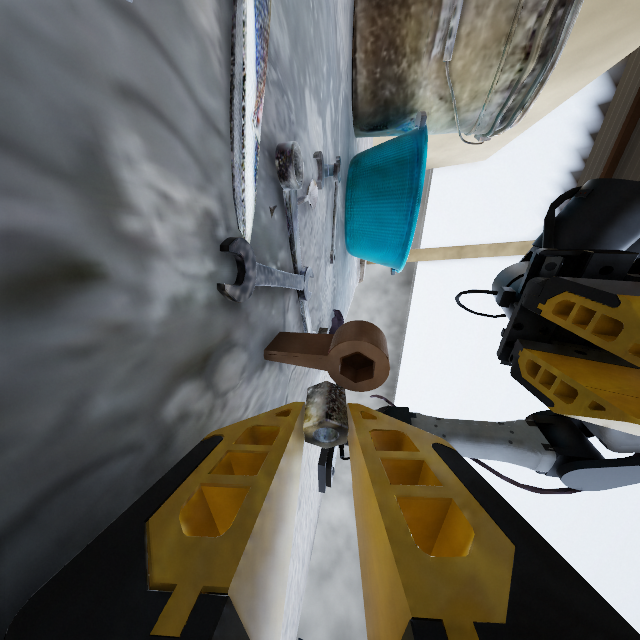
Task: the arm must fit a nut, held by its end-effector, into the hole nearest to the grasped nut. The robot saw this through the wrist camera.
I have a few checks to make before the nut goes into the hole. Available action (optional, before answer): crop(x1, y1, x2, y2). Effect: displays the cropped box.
crop(260, 340, 400, 480)
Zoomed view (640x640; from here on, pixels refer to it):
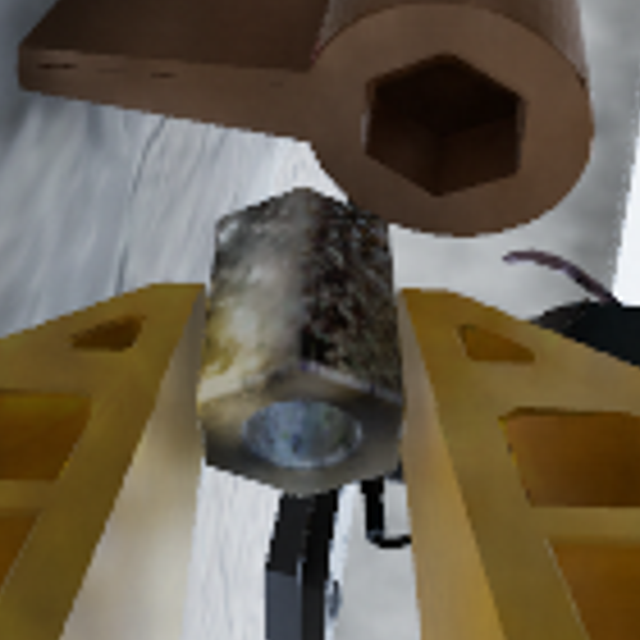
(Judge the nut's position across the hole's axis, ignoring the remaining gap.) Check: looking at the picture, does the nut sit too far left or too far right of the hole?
Too far left
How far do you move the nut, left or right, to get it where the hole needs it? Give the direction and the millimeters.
12.3 mm right
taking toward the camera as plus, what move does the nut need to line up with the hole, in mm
+4.9 mm
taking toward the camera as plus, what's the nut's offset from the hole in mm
-4.9 mm
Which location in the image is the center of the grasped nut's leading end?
(302, 253)
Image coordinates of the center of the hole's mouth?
(442, 127)
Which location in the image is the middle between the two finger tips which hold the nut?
(297, 327)
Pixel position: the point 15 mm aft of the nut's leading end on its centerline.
(301, 394)
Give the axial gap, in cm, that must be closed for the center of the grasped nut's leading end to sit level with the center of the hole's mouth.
1.87 cm
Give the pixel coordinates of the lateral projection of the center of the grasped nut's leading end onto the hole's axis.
(430, 246)
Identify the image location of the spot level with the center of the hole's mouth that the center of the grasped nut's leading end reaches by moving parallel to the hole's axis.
(332, 137)
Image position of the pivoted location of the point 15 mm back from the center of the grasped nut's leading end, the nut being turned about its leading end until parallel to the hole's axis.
(269, 379)
